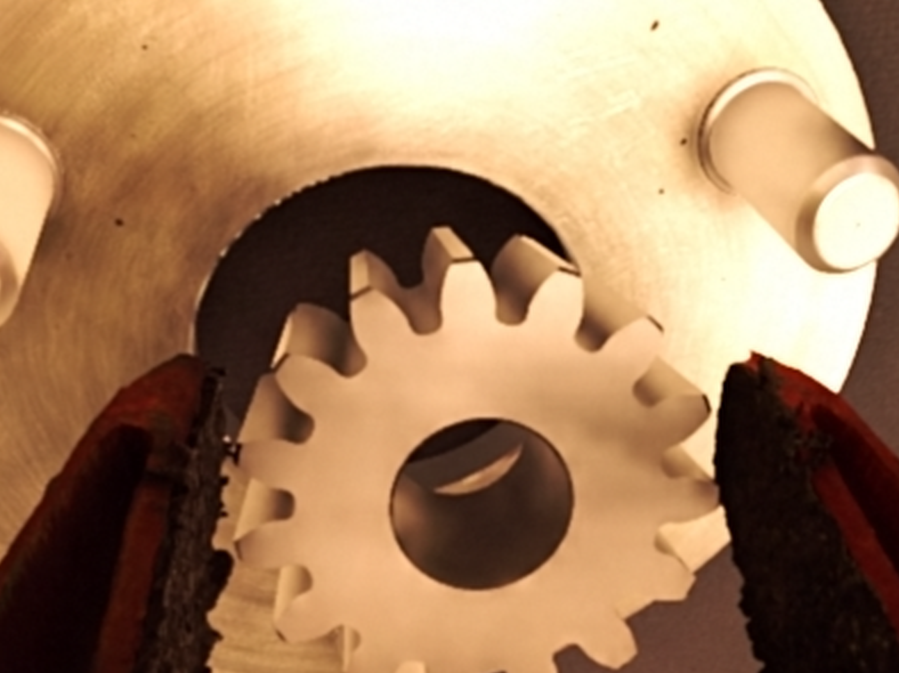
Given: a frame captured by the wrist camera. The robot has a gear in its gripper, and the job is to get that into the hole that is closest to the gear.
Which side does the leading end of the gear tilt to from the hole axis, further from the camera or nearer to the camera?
Further
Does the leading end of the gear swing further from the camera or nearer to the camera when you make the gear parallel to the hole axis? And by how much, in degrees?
22.2° nearer
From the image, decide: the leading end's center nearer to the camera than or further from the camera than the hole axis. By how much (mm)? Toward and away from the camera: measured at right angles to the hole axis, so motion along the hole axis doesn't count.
4.9 mm nearer
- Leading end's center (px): [455, 425]
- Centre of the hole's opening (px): [393, 349]
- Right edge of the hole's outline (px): [585, 294]
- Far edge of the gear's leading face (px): [501, 599]
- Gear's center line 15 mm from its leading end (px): [470, 469]
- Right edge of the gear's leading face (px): [646, 369]
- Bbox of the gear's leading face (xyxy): [257, 229, 649, 606]
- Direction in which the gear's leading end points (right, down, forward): [0.04, -0.03, 1.00]
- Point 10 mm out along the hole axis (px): [404, 395]
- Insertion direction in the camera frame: [-0.07, -0.39, 0.92]
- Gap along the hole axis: 24.3 mm
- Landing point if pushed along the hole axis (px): [420, 308]
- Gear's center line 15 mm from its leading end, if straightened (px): [483, 519]
